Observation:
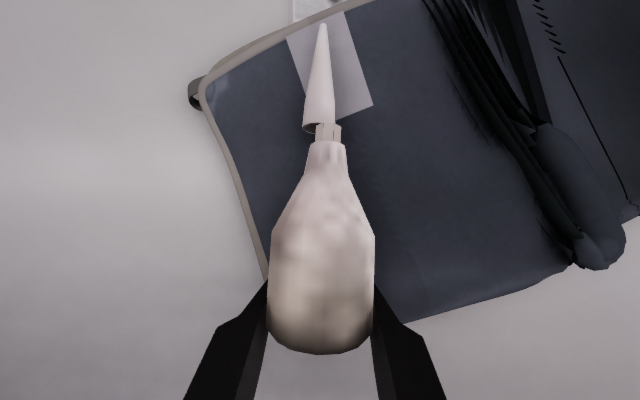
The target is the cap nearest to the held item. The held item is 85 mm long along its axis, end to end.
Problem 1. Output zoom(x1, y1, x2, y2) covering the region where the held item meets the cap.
zoom(260, 90, 400, 230)
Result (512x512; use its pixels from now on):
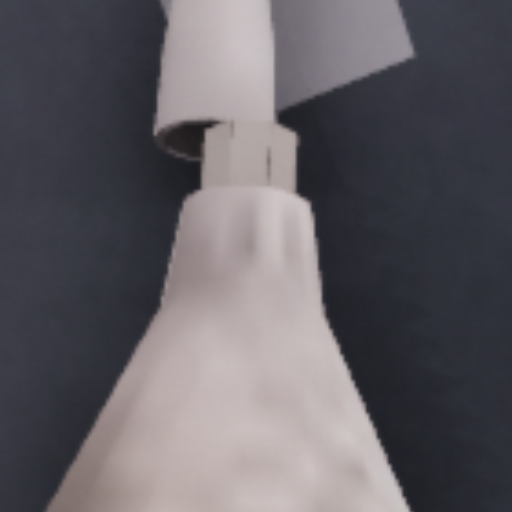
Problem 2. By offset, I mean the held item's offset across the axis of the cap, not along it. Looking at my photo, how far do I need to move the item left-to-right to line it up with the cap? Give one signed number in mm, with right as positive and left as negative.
-4.6 mm
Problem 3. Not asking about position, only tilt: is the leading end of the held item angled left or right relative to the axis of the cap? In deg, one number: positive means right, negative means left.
1
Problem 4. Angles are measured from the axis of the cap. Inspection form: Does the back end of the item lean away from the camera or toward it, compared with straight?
The back end leans 4° toward the camera.
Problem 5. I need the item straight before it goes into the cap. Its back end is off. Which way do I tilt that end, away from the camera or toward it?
Away from the camera.
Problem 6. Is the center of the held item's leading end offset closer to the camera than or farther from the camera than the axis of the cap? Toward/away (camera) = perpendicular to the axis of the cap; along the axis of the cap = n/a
closer
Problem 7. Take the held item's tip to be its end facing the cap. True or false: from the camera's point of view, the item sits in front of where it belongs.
True
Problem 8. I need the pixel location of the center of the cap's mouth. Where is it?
[214, 142]
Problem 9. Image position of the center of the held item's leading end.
[250, 140]
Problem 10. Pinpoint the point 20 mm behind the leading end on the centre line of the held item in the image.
[242, 299]
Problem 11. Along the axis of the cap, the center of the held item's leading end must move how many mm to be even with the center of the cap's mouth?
1.6 mm
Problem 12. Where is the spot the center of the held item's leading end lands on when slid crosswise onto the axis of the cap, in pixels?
[213, 154]
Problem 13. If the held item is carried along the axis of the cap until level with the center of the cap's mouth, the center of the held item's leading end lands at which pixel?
[251, 127]
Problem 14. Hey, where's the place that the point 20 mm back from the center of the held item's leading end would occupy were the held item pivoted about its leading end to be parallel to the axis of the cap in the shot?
[243, 301]
